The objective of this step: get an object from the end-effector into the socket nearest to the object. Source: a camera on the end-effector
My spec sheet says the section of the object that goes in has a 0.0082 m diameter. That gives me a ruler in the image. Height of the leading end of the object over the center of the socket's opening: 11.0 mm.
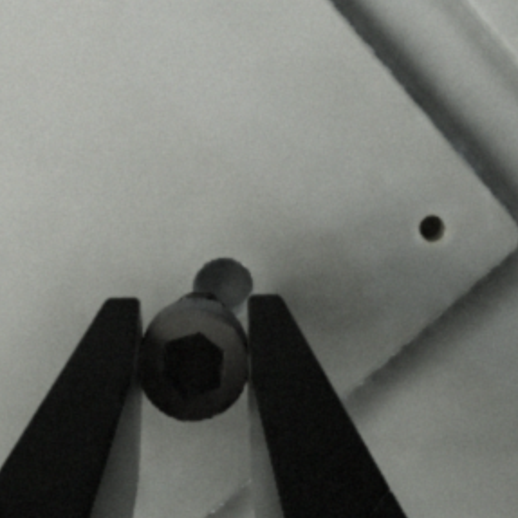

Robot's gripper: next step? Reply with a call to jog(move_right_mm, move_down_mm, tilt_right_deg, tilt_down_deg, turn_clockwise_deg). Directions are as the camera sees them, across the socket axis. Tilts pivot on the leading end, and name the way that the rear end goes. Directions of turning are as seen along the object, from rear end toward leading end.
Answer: jog(3.2, -2.4, -1, 1, 0)

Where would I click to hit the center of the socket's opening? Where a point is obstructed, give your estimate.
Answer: (223, 289)

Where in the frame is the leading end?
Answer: (199, 321)

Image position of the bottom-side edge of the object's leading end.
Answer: (198, 352)

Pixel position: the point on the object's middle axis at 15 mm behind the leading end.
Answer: (196, 342)

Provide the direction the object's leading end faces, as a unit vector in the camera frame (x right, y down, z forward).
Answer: [-0.04, 0.08, 1.00]

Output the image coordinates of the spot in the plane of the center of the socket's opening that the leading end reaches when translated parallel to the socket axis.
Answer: (201, 306)
